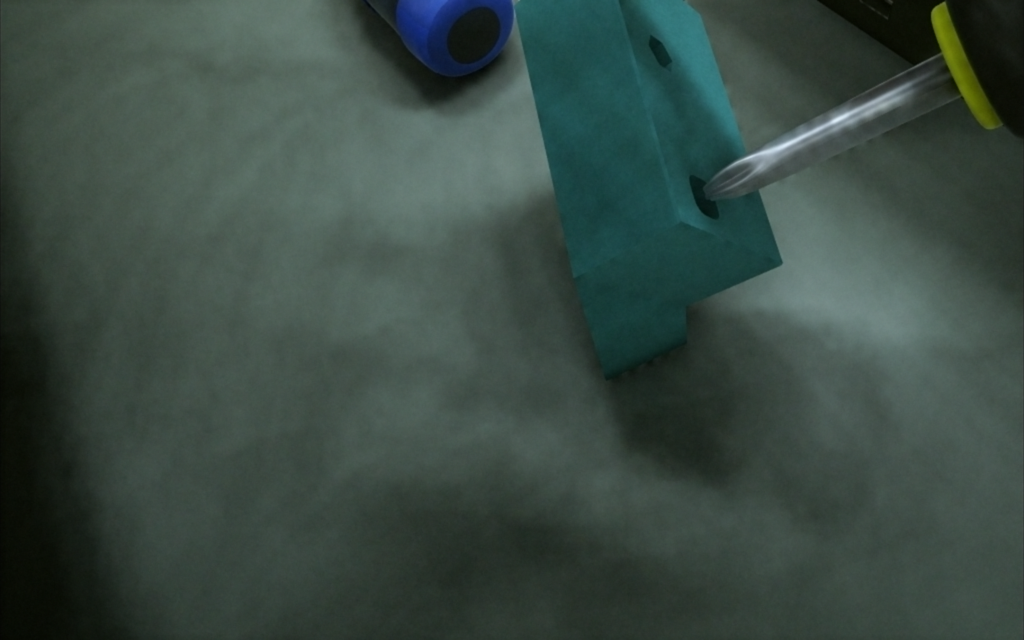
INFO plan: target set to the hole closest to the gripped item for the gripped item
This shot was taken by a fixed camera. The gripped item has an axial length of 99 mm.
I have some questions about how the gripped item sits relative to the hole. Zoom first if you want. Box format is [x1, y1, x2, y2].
[640, 10, 950, 320]
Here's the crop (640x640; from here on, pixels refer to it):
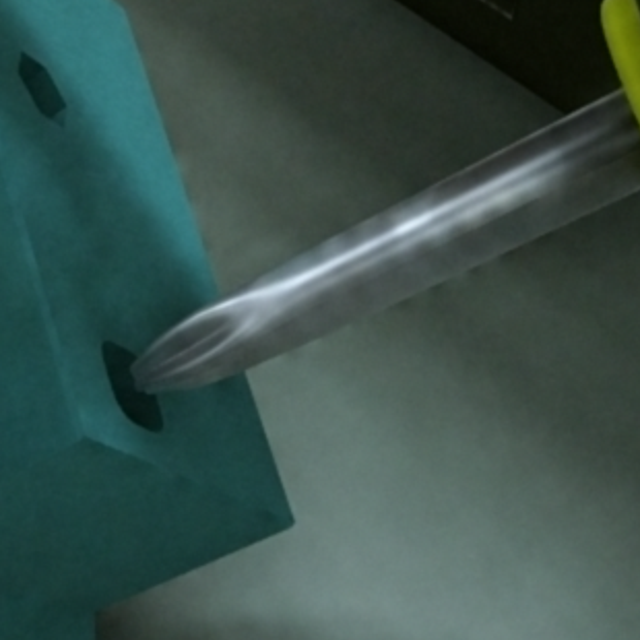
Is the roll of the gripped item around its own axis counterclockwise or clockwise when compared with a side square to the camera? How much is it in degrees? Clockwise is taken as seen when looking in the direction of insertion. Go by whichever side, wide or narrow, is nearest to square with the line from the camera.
clockwise, 21°
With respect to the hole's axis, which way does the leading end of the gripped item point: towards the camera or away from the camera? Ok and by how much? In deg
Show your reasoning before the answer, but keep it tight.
Leading end at [139, 380]
30 mm back along its center line: [541, 180]
If it were straight, that would be at [537, 165]
The difference has a component of 2.9 px towards the camera
At about 2.09 px/mm, that's 2.9 / 2.09 = 1.4 mm
Its rear end leans asin(1.4 / 30) = 3° that way, so its leading end points away from the camera
Answer: away, 3°
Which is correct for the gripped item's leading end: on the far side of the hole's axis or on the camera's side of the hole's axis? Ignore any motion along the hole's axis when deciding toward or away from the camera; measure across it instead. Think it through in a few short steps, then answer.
Leading end at [139, 380], hole at [132, 386]
Gap along the axis ≈ 1.9 mm
Pushed straight in, it lands at [118, 391]
Its miss has a component of 14.5 px towards the camera
Scale that way ≈ 4.83 px/mm
Offset = 14.5 / 4.83 = 3.0 mm
Answer: camera's side
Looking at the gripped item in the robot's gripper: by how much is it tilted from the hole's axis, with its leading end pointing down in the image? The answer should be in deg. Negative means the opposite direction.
-2
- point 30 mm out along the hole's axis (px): [515, 180]
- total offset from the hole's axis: 3.0 mm
